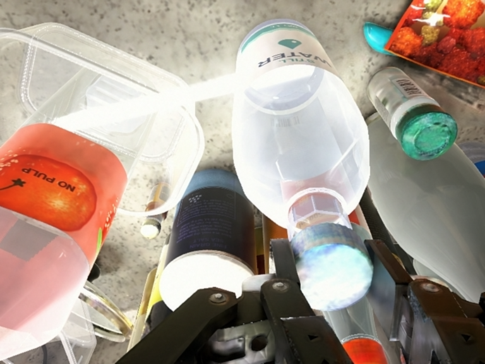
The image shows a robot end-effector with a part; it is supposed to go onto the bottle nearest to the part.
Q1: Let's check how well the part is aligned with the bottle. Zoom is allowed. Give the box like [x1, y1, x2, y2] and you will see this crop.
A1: [270, 170, 400, 300]
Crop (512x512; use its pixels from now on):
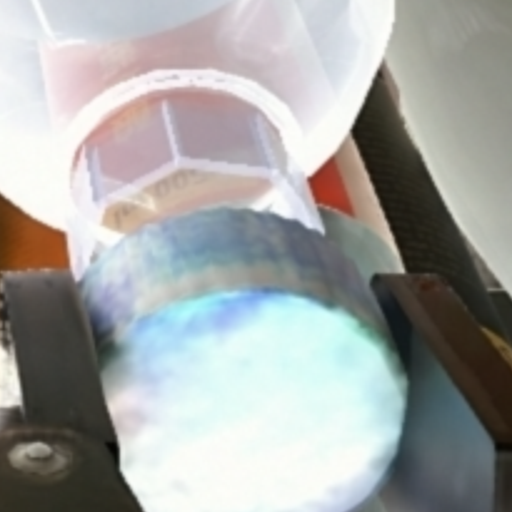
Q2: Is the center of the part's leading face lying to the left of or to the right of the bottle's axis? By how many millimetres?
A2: 0 mm
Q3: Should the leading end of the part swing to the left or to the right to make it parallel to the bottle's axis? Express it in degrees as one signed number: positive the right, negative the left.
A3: 1
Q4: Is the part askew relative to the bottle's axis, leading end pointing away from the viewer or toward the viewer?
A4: Away
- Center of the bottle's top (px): (197, 254)
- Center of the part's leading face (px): (215, 341)
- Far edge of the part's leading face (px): (245, 463)
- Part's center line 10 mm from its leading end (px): (232, 402)
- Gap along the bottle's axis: 14 mm
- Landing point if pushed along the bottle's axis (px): (194, 254)
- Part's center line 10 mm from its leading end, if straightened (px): (232, 412)
